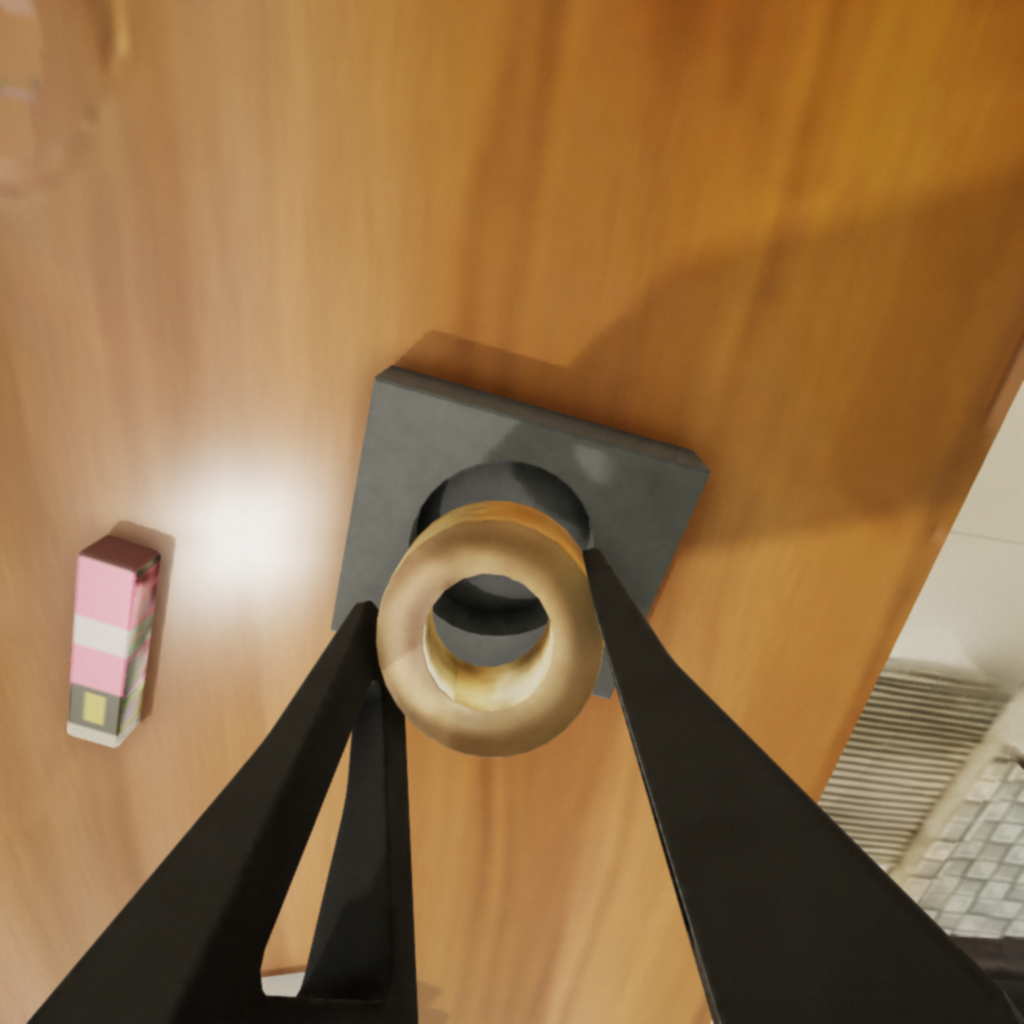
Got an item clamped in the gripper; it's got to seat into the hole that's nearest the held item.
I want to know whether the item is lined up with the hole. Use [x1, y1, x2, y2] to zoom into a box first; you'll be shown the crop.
[290, 270, 790, 770]
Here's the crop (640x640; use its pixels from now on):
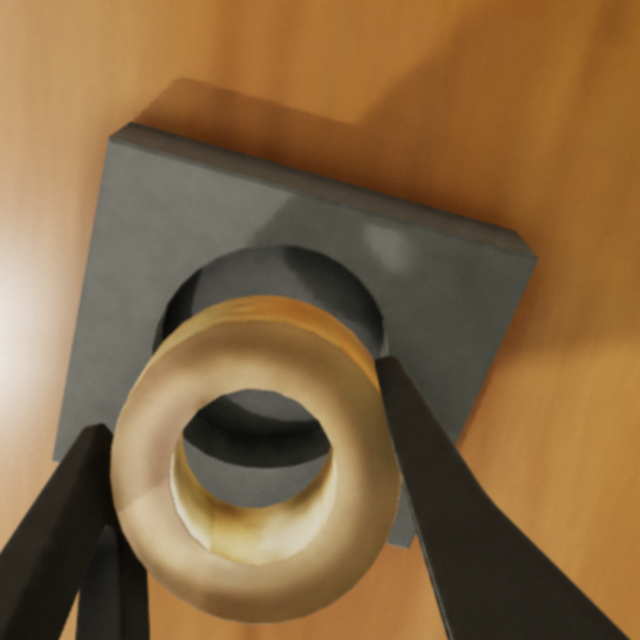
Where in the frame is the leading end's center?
(255, 433)
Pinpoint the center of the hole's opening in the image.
(268, 364)
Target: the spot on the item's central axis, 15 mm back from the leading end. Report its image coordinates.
(243, 472)
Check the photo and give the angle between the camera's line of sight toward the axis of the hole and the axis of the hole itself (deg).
28.0°
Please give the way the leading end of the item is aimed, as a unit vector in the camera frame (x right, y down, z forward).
[0.08, -0.20, 0.98]
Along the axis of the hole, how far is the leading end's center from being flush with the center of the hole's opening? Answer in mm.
29.4 mm
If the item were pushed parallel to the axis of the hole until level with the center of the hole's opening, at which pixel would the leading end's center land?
(266, 352)
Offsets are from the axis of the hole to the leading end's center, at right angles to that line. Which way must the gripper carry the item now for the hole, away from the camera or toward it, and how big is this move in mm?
Away from the camera, 2.7 mm.
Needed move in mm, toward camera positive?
-2.7 mm
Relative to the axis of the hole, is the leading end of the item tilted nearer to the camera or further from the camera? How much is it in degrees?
further, 11.4°
